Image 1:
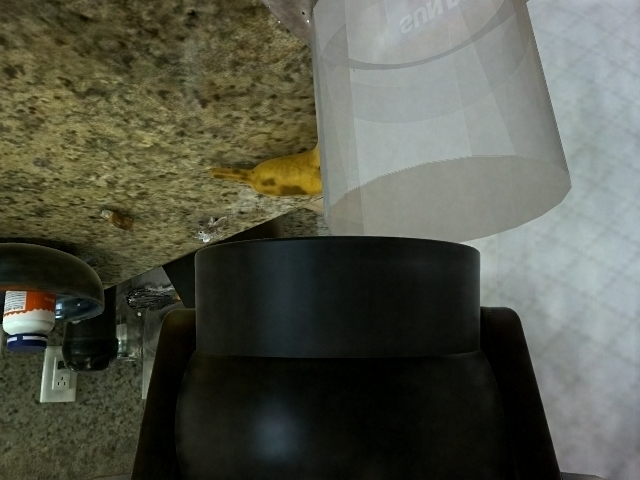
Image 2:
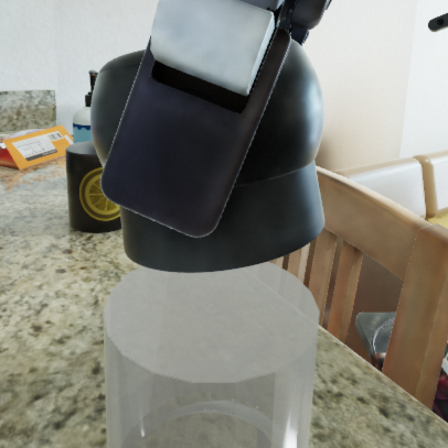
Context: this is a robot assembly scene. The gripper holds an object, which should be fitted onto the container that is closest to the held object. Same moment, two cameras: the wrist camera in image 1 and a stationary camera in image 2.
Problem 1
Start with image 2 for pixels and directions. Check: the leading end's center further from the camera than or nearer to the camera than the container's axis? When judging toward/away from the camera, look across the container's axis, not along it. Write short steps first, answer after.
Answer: Image 2: leading end at [224, 229], container at [212, 300]
Image 1: leading end at [336, 256], container at [442, 212]
Let g be the gap along the axis, d the offset away from image 2's camera, and s the offset to the right in image 2
s ≈ 2.1 mm
In image 2 it looks 16.1 mm out along the axis: 0.84 g + 0.55 d - 0.01 s = 16.1
In image 1 it looks -18.9 mm across the axis (right is positive): -0.99 d + 0.13 s = -18.9
Solving: g = 6.5 mm, d = 19.4 mm
Answer: Further

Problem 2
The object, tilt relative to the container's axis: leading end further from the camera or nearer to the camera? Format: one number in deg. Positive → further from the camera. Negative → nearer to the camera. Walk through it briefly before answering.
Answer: If it were straight, the object would be seen about 66° from end-on
It's seen about 71° from end-on
Its rear end leans 71 - 66 = 5° further from the camera, so its leading end points nearer to the camera
Answer: -5

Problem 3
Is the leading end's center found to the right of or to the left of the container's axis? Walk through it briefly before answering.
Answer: Leading end at [224, 229], container at [212, 300]
Gap along the axis ≈ 6.6 mm
Pushed straight on, it lands at [223, 253]
Its miss has a component of 9.3 px to the right
Scale that way ≈ 4.5 px/mm
Offset = 9.3 / 4.5 = 2.1 mm
Answer: Right
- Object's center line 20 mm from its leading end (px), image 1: [337, 374]
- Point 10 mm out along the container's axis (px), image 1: [451, 266]
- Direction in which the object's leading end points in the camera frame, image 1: [0.00, -0.99, 0.15]
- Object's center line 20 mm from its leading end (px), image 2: [212, 148]
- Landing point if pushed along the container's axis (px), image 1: [333, 221]
